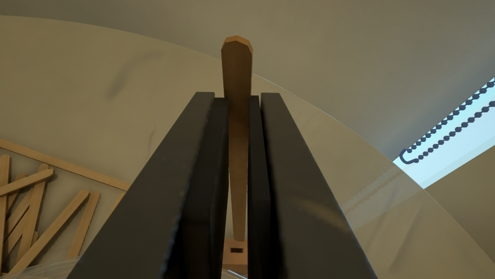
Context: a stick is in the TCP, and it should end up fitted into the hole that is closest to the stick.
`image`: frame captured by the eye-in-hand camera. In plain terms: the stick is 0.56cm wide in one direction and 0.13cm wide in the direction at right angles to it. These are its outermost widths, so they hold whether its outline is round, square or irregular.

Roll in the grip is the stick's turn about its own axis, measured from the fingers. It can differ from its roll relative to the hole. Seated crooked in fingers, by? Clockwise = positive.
+9°
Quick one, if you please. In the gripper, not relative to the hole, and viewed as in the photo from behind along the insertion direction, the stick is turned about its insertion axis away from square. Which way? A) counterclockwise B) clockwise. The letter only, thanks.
B
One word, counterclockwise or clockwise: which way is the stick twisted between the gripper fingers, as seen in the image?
clockwise
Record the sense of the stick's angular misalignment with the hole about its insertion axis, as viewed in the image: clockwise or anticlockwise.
clockwise
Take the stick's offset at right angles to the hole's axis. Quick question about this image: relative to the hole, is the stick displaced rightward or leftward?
It's displaced leftward.
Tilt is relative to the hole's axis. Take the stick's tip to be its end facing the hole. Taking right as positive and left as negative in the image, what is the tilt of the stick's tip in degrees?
11°
